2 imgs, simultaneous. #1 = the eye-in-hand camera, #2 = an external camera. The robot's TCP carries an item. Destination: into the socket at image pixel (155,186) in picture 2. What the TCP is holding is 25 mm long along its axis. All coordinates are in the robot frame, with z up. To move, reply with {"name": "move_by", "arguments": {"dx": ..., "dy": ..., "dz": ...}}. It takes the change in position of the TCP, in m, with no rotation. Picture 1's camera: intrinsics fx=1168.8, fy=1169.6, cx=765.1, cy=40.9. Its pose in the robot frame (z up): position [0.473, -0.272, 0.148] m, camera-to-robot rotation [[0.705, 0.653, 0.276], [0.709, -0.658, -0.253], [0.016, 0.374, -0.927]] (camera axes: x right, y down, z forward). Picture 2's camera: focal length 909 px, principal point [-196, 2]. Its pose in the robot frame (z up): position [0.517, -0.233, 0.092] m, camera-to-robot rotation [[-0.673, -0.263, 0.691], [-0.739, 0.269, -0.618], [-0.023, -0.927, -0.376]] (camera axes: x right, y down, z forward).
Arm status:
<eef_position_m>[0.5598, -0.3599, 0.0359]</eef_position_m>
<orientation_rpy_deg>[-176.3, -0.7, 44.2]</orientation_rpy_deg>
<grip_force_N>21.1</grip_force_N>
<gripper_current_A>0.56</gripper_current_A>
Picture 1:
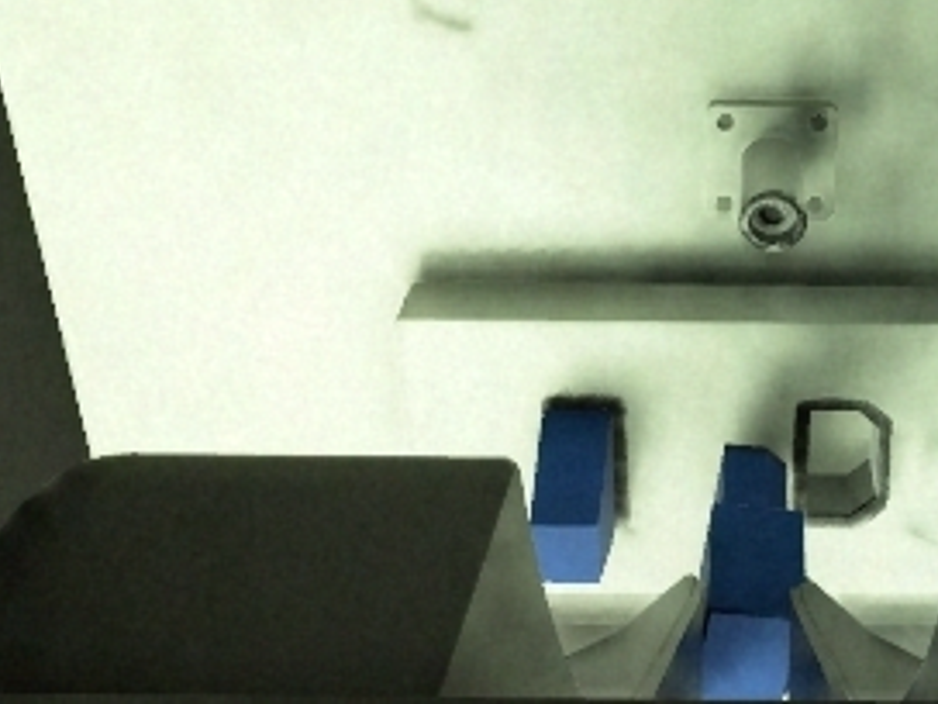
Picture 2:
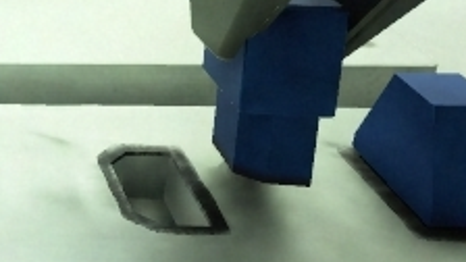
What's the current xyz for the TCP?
[0.5598, -0.3599, 0.0359]
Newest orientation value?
[-176.3, -0.7, 44.2]
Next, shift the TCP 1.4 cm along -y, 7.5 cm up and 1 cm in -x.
{"name": "move_by", "arguments": {"dx": -0.0100, "dy": -0.0140, "dz": 0.0750}}
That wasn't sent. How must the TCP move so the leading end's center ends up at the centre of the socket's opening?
{"name": "move_by", "arguments": {"dx": 0.0096, "dy": 0.0095, "dz": -0.0048}}
